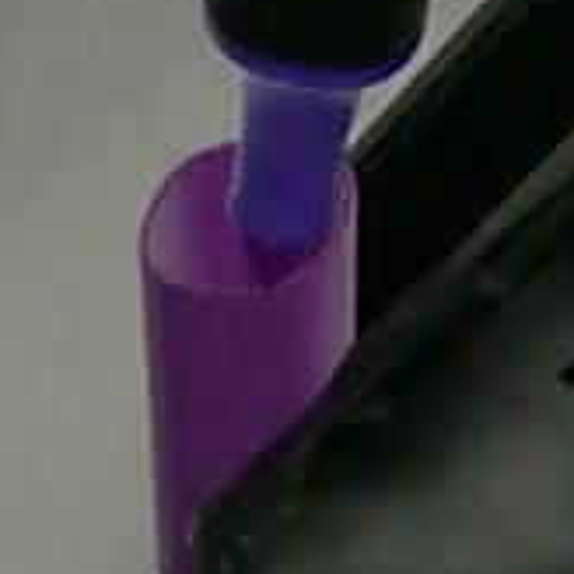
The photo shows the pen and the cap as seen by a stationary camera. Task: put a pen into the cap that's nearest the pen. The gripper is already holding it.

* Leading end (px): [266, 290]
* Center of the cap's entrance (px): [247, 213]
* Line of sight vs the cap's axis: 62.2°
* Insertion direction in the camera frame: [-0.01, 0.85, 0.52]
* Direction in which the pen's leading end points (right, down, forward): [-0.18, 0.82, 0.55]
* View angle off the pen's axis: 59.1°
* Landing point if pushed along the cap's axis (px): [267, 316]
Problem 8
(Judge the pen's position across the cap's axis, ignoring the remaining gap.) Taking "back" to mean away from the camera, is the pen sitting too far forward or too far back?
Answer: too far forward
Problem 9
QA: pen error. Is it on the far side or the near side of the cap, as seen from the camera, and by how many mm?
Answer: Near side, 17.3 mm
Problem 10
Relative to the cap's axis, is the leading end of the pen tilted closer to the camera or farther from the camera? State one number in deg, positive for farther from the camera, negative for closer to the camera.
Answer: +3.0
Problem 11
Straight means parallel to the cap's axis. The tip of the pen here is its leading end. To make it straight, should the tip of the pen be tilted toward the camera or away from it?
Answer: The tip should be tilted 3.0° toward the camera.
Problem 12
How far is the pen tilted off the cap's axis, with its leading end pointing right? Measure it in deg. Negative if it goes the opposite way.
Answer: -9.7
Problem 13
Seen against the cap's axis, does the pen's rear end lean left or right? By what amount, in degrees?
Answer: Right, 9.7°
